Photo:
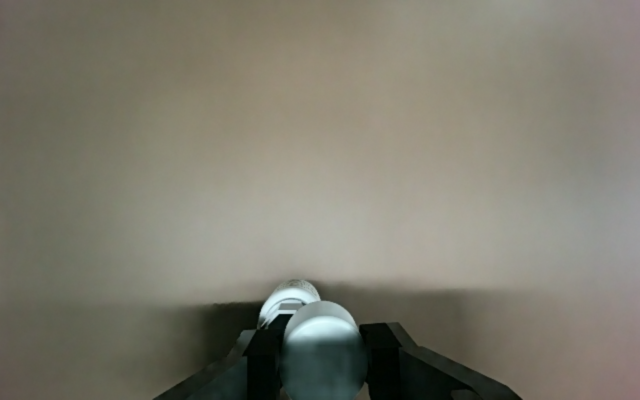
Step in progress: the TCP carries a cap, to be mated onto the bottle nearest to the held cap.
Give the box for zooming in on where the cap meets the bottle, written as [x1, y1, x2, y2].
[240, 210, 430, 400]
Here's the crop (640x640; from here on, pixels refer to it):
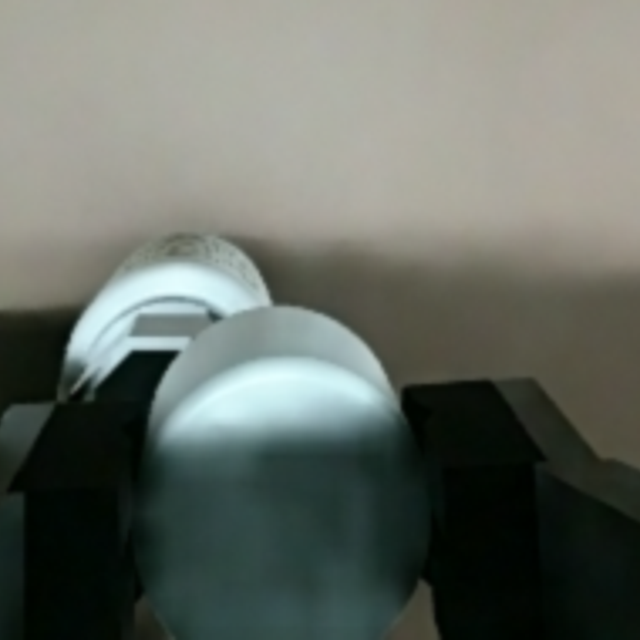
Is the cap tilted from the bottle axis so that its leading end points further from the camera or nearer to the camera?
nearer
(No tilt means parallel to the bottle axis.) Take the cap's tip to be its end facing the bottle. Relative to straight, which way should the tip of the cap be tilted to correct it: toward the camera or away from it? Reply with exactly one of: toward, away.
away
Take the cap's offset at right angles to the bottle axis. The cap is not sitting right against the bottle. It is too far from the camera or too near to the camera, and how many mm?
Too near to the camera, by 1.6 mm.
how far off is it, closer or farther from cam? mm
closer, 1.6 mm
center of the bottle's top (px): (160, 440)
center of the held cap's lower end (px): (274, 435)
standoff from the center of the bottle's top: 2.9 mm
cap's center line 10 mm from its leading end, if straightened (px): (280, 478)
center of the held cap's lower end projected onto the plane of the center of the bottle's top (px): (272, 424)
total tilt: 8.5°
